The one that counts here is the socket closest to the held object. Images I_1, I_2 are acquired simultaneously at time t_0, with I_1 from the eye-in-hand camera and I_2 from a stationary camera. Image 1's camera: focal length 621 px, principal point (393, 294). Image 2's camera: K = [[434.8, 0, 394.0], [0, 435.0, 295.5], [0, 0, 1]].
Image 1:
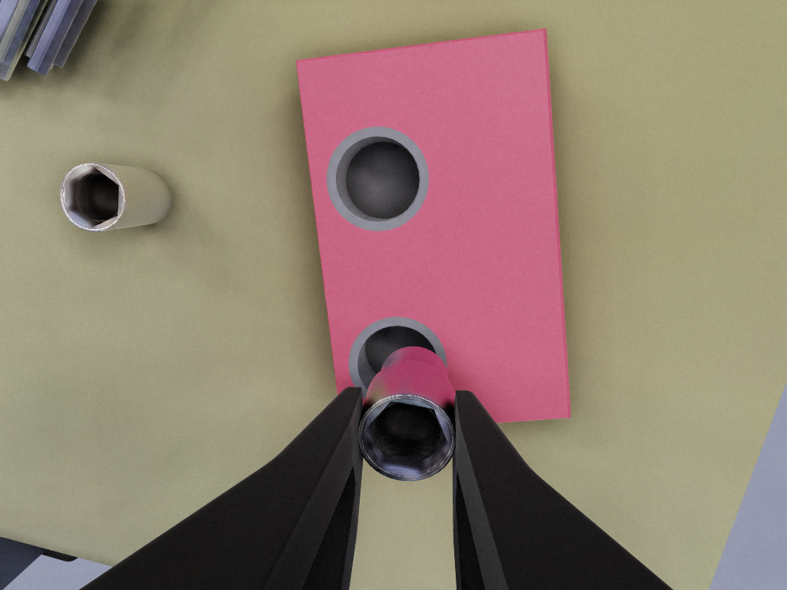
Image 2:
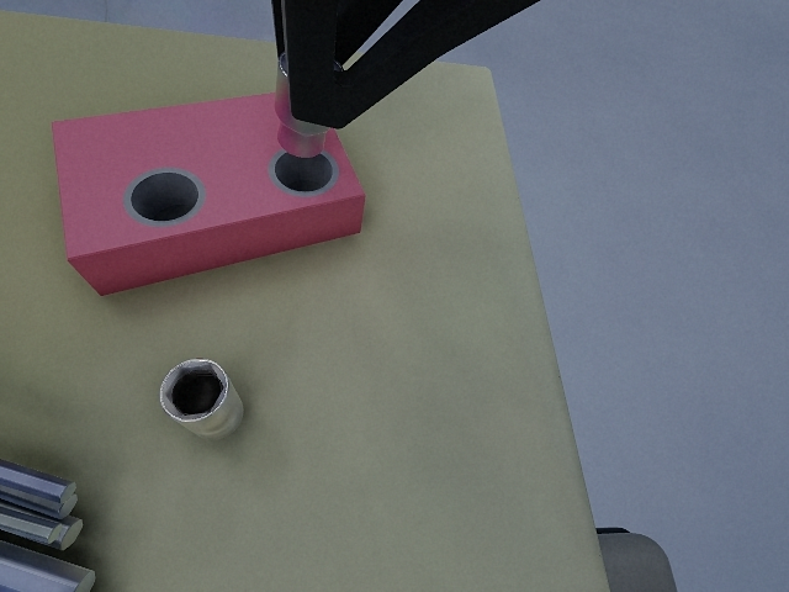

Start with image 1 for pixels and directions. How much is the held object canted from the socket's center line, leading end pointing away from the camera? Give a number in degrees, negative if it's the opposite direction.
-9
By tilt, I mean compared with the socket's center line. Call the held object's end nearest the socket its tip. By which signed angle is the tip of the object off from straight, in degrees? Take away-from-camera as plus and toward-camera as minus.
-9°
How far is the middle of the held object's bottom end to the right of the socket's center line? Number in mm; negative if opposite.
4.0
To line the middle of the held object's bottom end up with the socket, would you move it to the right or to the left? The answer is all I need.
Left
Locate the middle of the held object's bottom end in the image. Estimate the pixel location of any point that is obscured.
(414, 376)
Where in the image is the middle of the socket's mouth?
(397, 365)
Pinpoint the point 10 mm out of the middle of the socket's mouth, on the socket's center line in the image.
(394, 378)
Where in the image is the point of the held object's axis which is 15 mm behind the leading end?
(409, 411)
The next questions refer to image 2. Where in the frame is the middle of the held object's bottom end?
(301, 140)
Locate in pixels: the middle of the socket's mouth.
(304, 169)
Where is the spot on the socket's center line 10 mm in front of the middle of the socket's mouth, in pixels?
(303, 145)
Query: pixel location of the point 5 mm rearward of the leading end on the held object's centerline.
(303, 127)
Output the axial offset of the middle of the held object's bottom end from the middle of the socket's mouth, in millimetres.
8.2
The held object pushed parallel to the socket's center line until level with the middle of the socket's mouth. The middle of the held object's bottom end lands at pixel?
(301, 160)
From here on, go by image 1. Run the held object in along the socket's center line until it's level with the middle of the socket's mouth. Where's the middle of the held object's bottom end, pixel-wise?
(415, 366)
